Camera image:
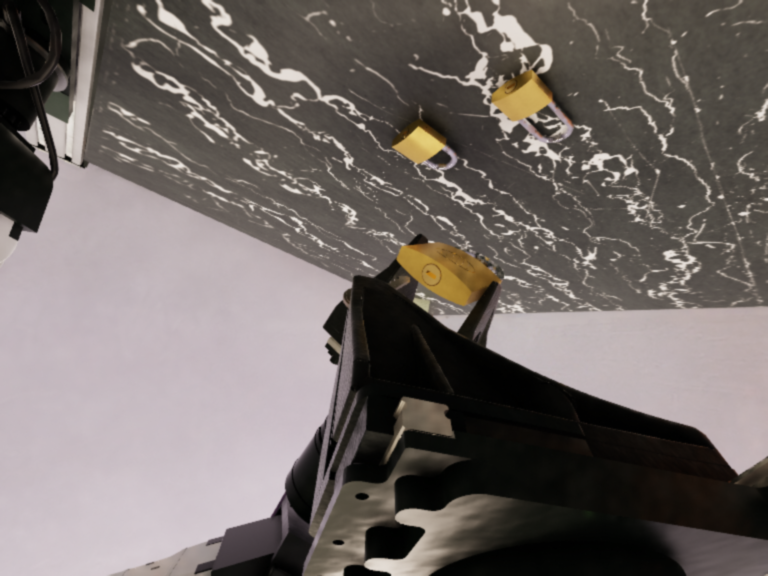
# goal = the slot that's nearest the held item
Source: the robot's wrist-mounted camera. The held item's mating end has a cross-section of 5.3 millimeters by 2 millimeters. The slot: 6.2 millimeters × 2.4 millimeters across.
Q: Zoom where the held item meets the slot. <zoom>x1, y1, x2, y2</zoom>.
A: <zoom>350, 220, 450, 320</zoom>
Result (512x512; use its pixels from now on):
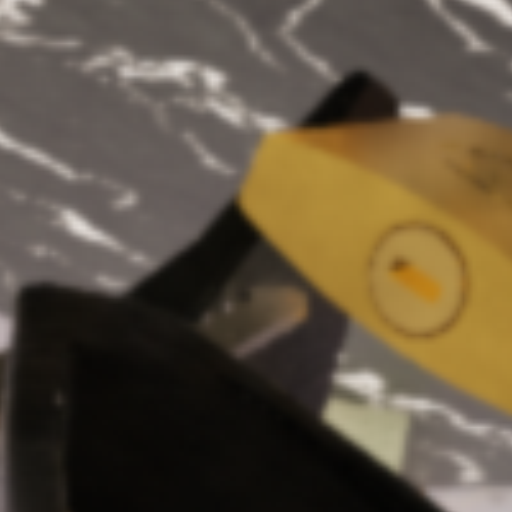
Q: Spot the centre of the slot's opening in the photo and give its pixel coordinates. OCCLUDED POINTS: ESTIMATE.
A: [415, 280]
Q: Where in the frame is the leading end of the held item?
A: [298, 298]
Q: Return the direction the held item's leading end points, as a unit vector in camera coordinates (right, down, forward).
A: [0.56, -0.31, 0.77]
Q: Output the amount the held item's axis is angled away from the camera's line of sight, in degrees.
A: 36
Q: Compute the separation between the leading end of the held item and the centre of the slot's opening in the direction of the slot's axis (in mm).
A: 22
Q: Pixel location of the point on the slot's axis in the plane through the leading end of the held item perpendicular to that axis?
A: [288, 309]
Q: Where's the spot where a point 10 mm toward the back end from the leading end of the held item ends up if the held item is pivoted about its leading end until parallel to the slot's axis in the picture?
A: [233, 312]
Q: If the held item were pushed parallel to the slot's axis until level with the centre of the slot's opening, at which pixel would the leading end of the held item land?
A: [425, 270]
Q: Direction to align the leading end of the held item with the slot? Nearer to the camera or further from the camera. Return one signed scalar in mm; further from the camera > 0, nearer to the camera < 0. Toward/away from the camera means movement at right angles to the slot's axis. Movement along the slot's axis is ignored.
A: 1
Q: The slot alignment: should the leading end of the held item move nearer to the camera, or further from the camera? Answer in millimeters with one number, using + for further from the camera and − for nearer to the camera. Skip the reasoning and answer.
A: 1
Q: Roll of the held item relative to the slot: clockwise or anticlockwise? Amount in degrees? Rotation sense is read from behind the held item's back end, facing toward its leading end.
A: Unclear from this view: somewhere between 3 degrees clockwise and 25 degrees anticlockwise. A closer look or another angle would help.
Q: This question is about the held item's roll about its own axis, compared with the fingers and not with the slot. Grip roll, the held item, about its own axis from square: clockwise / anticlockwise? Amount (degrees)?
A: Can't tell exactly from this view: probably between 1 degree anticlockwise and 29 degrees anticlockwise. I'd look again from closer, or from another side.
